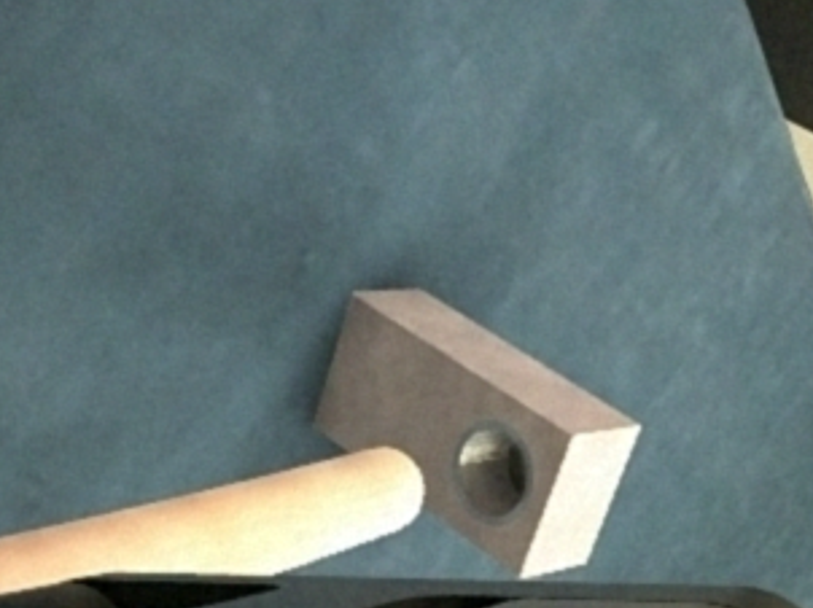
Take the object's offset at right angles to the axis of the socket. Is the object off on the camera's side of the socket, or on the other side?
the camera's side
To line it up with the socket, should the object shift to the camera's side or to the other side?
the other side
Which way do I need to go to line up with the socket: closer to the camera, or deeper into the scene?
Deeper into the scene.
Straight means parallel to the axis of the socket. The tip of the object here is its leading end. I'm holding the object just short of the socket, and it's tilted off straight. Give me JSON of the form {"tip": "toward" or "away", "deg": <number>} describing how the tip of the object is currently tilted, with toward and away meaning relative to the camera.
{"tip": "away", "deg": 17}
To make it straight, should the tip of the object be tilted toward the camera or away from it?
The tip should be tilted 17° toward the camera.
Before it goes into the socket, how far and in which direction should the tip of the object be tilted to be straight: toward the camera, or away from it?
17° toward the camera
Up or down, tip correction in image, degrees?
Down 3°
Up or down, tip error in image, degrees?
Up 3°
